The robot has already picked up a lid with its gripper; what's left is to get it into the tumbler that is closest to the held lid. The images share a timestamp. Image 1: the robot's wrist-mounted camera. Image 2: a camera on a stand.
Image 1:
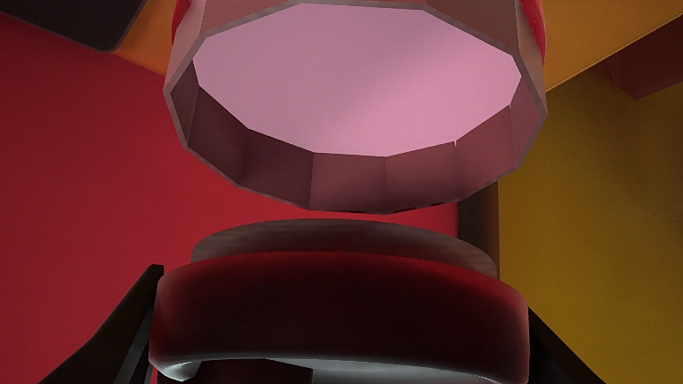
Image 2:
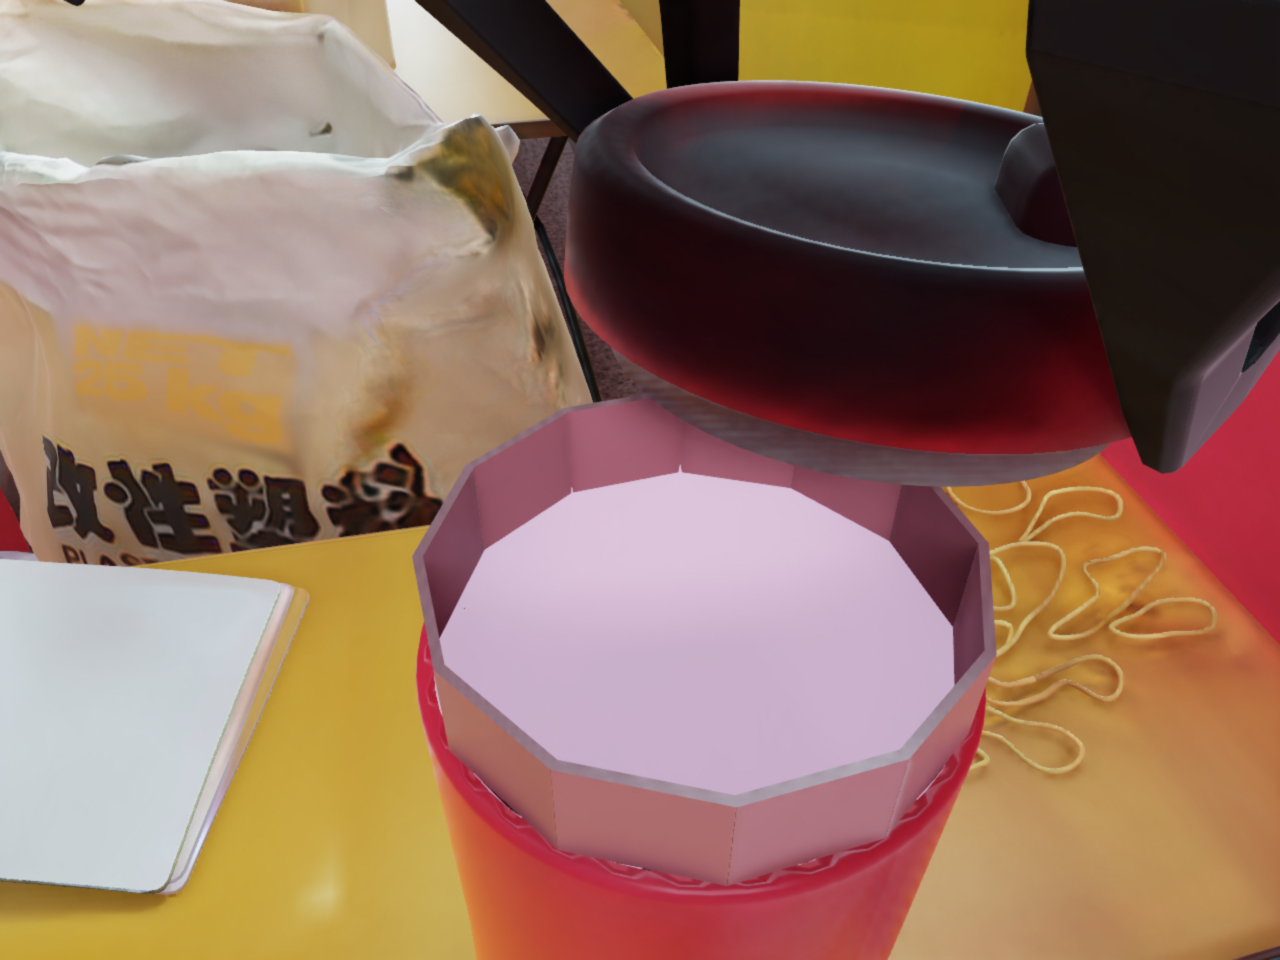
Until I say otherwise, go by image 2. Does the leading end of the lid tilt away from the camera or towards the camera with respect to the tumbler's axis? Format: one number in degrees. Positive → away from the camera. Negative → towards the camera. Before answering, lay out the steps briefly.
If it were straight, the lid would be seen about 60° from end-on
It's seen about 65° from end-on
Its tail end leans 65 - 60 = 5° away from the camera, so its leading end points towards the camera
Answer: -5
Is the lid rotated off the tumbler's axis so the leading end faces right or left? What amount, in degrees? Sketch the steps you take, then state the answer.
Leading end at (859, 345)
30 mm back along its center line: (910, 131)
If it were straight, that would be at (894, 137)
The difference has a component of 16.9 px right
At about 8.18 px/mm, that's 16.9 / 8.18 = 2.1 mm
Its tail end leans asin(2.1 / 30) = 4° that way, so its leading end points left
Answer: 4 degrees left
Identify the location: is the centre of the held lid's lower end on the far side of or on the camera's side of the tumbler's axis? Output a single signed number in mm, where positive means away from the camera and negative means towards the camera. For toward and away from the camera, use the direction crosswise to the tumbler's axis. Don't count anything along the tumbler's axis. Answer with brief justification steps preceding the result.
Image 2: leading end at (859, 345), tumbler at (703, 550)
Image 1: leading end at (343, 268), tumbler at (353, 130)
Let g be the gap along the axis, d the offset away from image 2's camera, and s the offset to the right in image 2
s ≈ 18.1 mm
In image 2 it looks 30.6 mm out along the axis: 0.73 g + 0.68 d - 0.06 s = 30.6
In image 1 it looks -0.8 mm across the axis (right is positive): 0.52 d - 0.85 s = -0.8
Solving: g = 17.3 mm, d = 28.0 mm
Answer: 28.0
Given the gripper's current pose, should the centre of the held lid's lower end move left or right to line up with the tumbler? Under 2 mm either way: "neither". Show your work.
Leading end at (859, 345), tumbler at (703, 550)
Gap along the axis ≈ 17.4 mm
Pushed straight in, it lands at (843, 443)
Its miss has a component of 126.2 px right
Scale that way ≈ 6.98 px/mm
Offset = 126.2 / 6.98 = 18.1 mm
Answer: left
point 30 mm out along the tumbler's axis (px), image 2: (714, 361)
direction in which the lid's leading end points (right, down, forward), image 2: [-0.09, 0.82, 0.56]
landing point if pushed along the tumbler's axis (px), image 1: (346, 203)
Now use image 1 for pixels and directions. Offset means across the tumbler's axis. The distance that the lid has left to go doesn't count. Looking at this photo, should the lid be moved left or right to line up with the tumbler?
It should be moved right.
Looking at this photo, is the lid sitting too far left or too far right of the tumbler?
It's sitting too far left.
